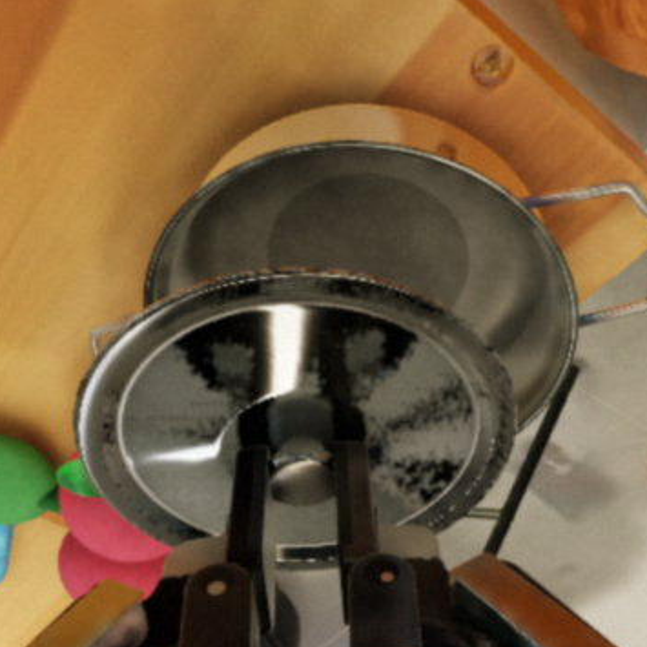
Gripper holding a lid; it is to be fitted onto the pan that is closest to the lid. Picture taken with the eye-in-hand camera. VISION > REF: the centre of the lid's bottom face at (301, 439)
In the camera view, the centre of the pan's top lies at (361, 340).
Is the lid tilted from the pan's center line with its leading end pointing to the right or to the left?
left
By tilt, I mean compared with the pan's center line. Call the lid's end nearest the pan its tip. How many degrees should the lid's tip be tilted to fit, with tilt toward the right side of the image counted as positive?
7°
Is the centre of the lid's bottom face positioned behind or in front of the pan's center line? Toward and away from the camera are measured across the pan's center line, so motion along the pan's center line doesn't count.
behind
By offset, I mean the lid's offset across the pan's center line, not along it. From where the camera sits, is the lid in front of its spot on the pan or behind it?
behind
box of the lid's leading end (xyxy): [77, 263, 514, 562]
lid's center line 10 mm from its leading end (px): (302, 472)
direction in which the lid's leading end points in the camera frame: [-0.09, -0.73, 0.68]
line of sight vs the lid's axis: 47 deg
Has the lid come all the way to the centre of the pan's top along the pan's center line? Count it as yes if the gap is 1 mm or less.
no
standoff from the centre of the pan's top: 18 mm
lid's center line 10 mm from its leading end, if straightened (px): (297, 472)
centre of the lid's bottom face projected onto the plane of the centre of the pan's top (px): (309, 385)
